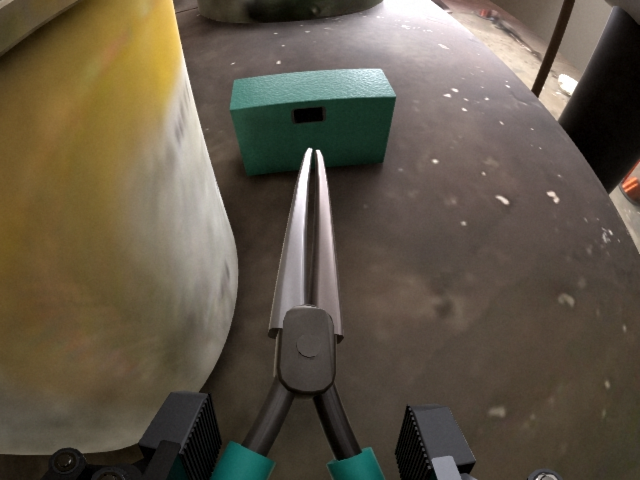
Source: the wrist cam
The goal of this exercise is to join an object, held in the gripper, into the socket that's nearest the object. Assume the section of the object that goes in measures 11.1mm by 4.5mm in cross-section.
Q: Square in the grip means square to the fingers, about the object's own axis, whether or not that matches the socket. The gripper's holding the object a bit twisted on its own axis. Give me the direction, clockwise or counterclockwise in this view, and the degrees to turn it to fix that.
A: Counterclockwise, 11°

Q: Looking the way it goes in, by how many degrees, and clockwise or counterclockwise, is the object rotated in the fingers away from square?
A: It's rotated 11° clockwise away from square.

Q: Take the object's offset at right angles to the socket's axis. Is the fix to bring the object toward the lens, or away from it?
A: Away from the lens, 3 mm.

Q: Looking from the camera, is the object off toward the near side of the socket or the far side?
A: Near side

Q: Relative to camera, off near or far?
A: Near

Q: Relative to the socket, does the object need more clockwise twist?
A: No.

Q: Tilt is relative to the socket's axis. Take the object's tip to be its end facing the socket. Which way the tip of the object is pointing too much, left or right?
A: It points too much to the right.

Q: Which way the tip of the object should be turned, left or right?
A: It should be turned to the left.

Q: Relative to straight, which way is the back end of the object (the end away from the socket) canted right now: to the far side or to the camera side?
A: Camera side

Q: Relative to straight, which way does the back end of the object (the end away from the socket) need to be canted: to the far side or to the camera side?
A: Far side

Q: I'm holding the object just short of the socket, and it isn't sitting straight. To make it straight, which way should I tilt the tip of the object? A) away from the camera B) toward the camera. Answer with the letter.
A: B
